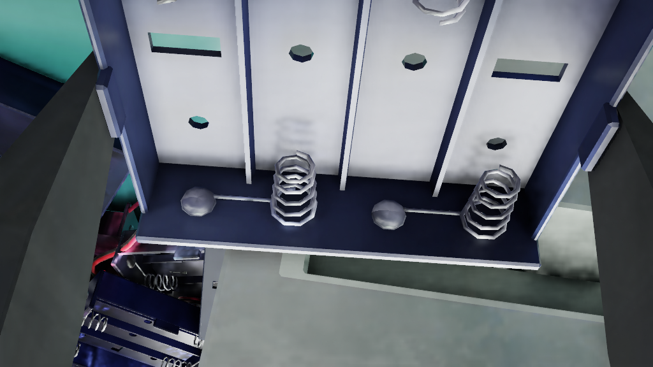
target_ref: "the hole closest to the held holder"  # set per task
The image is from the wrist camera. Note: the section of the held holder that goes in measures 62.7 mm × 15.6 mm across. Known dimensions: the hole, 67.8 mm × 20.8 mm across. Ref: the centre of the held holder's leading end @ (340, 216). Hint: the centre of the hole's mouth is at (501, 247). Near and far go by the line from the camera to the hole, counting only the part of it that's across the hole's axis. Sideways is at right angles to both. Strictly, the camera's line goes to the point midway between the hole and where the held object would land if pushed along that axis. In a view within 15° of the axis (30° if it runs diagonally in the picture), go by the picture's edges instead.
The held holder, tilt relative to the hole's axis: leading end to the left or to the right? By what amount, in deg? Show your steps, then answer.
Leading end at (340, 216)
30 mm back along its center line: (357, 92)
If it were straight, that would be at (358, 95)
The difference has a component of 2.7 px to the left
At about 7.78 px/mm, that's 2.7 / 7.78 = 0.3 mm
Its back end leans asin(0.3 / 30) = 1° that way, so its leading end points to the right
Answer: Right, 1°

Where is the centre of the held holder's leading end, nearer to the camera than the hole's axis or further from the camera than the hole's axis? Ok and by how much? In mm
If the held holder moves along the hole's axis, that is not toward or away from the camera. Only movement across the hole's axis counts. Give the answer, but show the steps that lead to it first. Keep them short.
Leading end at (340, 216), hole at (501, 247)
Gap along the axis ≈ 9.9 mm
Pushed straight in, it lands at (335, 246)
Its miss has a component of 54.9 px nearer to the camera
Scale that way ≈ 4.92 px/mm
Offset = 54.9 / 4.92 = 11.2 mm
Answer: Nearer, 11.2 mm

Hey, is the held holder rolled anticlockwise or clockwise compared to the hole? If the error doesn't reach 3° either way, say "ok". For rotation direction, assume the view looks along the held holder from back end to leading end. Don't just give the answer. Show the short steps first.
Across its leading end, its midline runs from (146, 203) to (532, 230)
Matched to the hole, that would run from (149, 190) to (533, 243)
So it's rolled about 4° anticlockwise
Answer: Anticlockwise

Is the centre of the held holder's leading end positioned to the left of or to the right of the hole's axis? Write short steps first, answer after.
Leading end at (340, 216), hole at (501, 247)
Gap along the axis ≈ 9.9 mm
Pushed straight in, it lands at (335, 246)
Its miss has a component of 156.5 px to the left
Scale that way ≈ 5.79 px/mm
Offset = 156.5 / 5.79 = 27.0 mm
Answer: Left

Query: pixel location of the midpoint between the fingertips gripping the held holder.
(357, 54)

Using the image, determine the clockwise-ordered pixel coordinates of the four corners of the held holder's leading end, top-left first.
(155, 164), (526, 190), (538, 273), (136, 245)

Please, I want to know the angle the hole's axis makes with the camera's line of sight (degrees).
33°

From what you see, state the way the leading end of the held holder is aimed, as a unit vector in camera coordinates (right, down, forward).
[-0.06, 0.57, 0.82]

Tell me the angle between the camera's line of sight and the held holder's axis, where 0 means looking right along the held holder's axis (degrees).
32°
